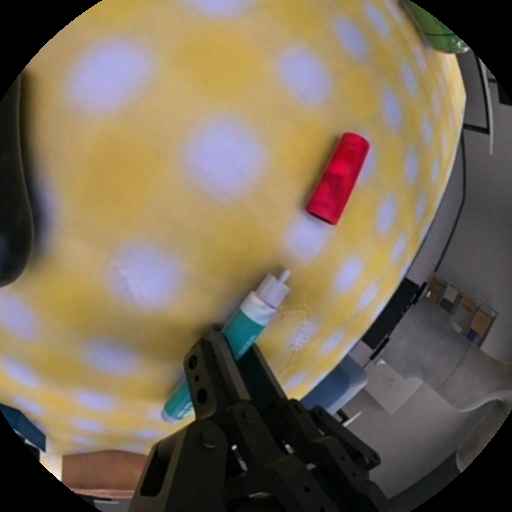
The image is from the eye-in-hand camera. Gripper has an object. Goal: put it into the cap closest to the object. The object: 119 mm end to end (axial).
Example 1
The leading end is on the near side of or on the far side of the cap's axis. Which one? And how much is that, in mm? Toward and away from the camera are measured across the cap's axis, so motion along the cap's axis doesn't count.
Can't tell exactly from this view: somewhere between 4.0 mm to the near side and 15.0 mm to the far side. A closer look or another angle would help.

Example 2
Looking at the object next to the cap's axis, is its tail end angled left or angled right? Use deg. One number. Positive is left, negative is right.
7

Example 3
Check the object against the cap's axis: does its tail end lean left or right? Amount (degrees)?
7 degrees left

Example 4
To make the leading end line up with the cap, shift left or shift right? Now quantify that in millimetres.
1.8 mm right

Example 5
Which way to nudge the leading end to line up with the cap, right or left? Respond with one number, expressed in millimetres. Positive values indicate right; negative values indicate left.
1.8

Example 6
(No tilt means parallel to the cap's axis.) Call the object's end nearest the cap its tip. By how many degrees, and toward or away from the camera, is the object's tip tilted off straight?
13 degrees, away from the camera.

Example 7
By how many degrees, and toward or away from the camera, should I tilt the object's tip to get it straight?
13 degrees, toward the camera.

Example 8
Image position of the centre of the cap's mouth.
(319, 217)

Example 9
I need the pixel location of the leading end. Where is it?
(289, 268)

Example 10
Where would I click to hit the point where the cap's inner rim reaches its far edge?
(319, 218)

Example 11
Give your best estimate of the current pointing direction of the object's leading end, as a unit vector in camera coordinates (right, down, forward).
[0.59, -0.81, -0.01]

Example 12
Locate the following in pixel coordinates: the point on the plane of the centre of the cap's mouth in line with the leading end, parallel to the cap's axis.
(316, 215)

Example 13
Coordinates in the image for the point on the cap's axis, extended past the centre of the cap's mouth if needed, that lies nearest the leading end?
(292, 270)
